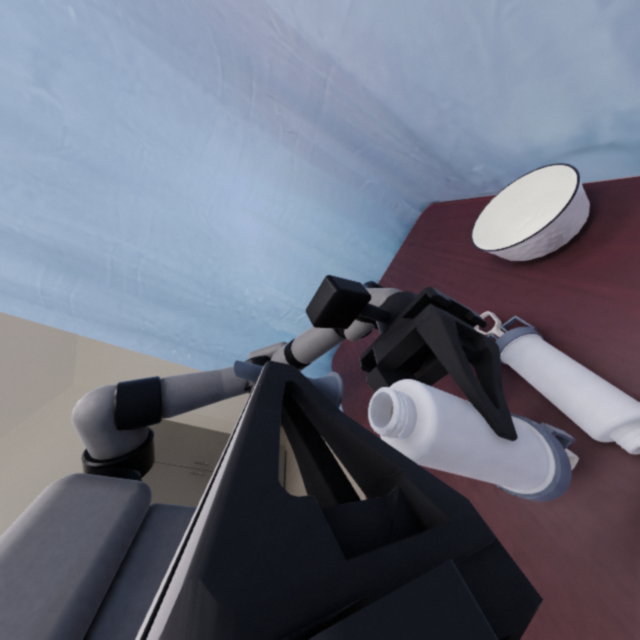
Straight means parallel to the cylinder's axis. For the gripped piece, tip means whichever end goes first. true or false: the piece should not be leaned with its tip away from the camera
true

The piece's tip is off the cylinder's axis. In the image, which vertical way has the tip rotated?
Up
